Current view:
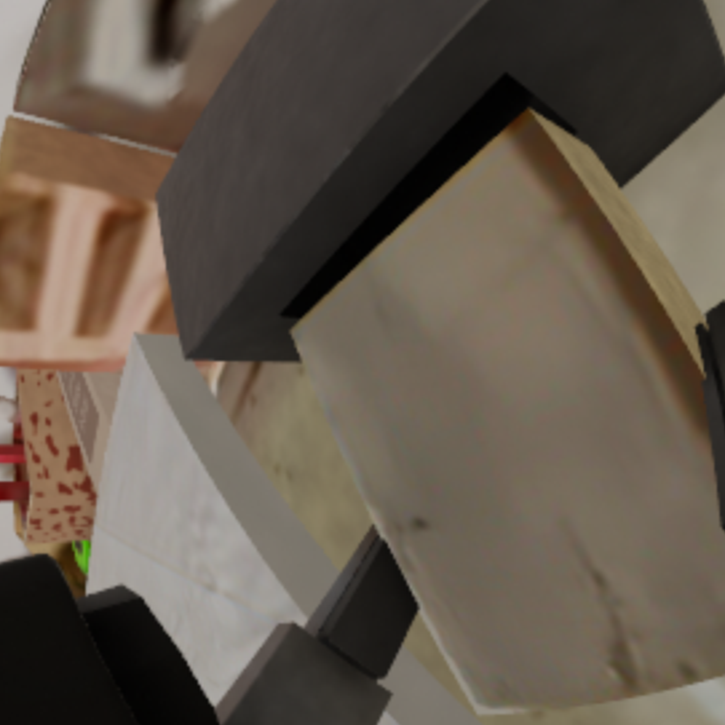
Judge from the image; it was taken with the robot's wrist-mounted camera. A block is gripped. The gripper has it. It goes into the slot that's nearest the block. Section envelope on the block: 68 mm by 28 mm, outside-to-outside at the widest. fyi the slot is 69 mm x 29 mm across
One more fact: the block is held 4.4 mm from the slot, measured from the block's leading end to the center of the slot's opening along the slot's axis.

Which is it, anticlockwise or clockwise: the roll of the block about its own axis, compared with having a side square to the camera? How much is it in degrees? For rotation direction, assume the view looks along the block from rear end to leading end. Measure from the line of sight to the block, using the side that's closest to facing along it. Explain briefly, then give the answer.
Across its leading end, its midline runs from (336, 326) to (563, 129)
Square to the camera, that would run from (289, 320) to (578, 163)
So it's rolled about 30° anticlockwise
Final answer: 30° anticlockwise
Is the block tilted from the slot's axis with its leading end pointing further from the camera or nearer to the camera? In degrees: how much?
7° nearer
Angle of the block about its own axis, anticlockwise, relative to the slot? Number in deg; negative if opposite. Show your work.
Across its leading end, its midline runs from (336, 326) to (563, 129)
Matched to the slot, that would run from (333, 326) to (565, 131)
So it's rolled about 2° anticlockwise
Final answer: +2
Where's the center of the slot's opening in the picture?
(423, 225)
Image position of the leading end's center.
(433, 241)
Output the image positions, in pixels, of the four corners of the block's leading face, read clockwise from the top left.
(289, 330), (528, 107), (590, 147), (376, 323)
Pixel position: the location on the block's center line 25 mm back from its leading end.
(493, 351)
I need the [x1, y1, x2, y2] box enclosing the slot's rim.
[277, 71, 578, 323]
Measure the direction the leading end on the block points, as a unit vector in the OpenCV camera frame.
[-0.43, -0.83, 0.36]
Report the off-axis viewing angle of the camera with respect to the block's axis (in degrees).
67
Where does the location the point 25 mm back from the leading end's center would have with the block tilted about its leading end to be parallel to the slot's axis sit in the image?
(492, 347)
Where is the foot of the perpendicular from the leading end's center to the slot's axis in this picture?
(432, 241)
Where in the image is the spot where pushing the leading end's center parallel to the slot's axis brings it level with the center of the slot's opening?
(424, 225)
